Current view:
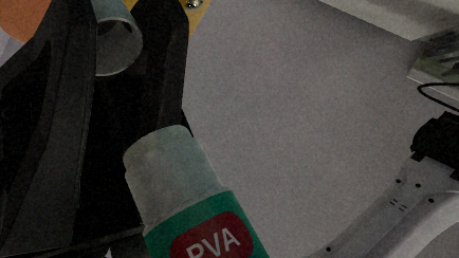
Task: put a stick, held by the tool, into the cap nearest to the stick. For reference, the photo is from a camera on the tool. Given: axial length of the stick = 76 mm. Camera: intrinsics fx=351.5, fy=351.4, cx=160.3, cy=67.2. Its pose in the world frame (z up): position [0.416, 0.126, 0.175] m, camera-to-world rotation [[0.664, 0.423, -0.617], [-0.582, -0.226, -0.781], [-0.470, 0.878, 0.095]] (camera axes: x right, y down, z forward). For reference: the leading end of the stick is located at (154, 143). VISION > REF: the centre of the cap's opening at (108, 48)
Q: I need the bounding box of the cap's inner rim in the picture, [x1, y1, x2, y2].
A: [75, 19, 140, 73]

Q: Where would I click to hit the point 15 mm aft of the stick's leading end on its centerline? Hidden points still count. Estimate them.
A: (186, 209)

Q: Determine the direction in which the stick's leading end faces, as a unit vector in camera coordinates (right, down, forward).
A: [-0.42, -0.76, 0.49]

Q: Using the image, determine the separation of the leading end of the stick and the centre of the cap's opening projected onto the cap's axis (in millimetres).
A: 30.2

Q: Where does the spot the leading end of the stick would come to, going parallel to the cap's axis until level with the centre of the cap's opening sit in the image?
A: (116, 60)

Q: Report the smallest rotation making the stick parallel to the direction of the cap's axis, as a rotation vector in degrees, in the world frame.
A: [-5, 7, 12]

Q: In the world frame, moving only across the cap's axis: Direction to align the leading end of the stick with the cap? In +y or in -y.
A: +y

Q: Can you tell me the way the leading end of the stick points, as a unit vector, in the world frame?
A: [-0.91, 0.04, -0.42]

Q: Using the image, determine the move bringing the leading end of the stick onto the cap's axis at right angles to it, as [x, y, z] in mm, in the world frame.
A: [-0.1, 4.4, -2.5]

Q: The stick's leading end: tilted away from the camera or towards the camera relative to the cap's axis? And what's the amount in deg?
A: 15° towards

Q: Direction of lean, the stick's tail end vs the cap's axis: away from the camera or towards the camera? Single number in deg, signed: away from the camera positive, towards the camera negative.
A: 15

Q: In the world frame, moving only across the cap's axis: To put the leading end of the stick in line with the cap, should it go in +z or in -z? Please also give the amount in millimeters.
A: 2.5 mm -z

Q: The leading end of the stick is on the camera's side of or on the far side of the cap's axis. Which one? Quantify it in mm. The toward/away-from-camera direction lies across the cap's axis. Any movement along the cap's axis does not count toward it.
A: 5.1 mm to the far side

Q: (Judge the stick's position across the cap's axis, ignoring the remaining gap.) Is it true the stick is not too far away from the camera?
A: No
